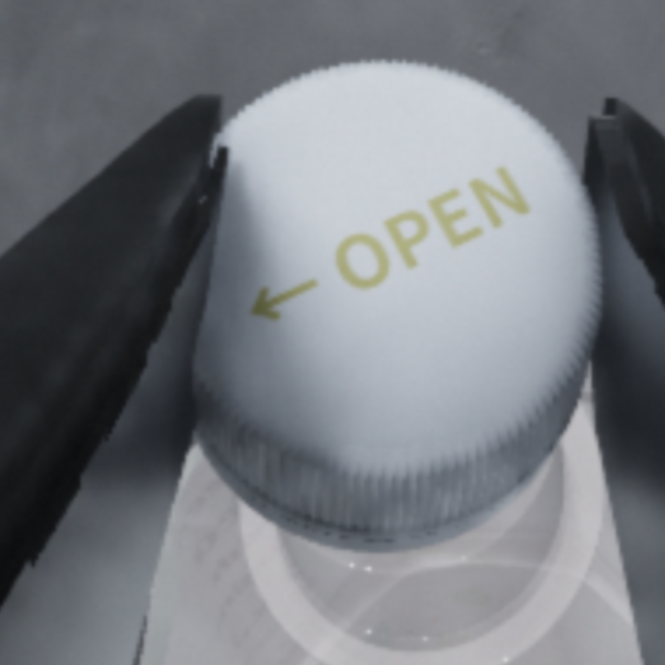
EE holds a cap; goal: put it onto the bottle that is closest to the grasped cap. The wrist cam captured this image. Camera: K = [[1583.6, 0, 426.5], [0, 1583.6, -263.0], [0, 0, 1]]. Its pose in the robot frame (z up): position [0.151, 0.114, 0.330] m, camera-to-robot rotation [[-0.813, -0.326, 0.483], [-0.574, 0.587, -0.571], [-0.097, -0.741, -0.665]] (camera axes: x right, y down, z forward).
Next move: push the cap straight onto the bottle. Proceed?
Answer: Not yet. Tilt the cap's upper end 7.7° to the left and 6.4° away from the viewer, pivoting on its leading end. Then guide it straight on.
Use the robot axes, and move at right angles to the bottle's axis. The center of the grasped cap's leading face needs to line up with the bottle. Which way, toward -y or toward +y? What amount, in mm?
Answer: 1 mm -y
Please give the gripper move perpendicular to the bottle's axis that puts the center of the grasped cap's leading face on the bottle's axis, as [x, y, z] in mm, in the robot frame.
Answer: [-0.3, -0.5, 0.0]
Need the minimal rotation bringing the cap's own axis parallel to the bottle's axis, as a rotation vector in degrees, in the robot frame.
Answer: [-2, 10, 0]
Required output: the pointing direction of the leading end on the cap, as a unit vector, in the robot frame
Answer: [0.17, 0.03, -0.98]
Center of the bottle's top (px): [404, 410]
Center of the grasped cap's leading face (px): [379, 337]
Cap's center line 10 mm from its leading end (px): [384, 277]
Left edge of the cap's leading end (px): [177, 382]
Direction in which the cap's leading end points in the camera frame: [-0.06, 0.69, 0.72]
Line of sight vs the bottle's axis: 25.8°
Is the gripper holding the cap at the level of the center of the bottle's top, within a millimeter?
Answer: No
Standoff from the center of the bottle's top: 12 mm
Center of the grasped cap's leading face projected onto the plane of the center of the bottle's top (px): [397, 414]
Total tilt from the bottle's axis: 10.0°
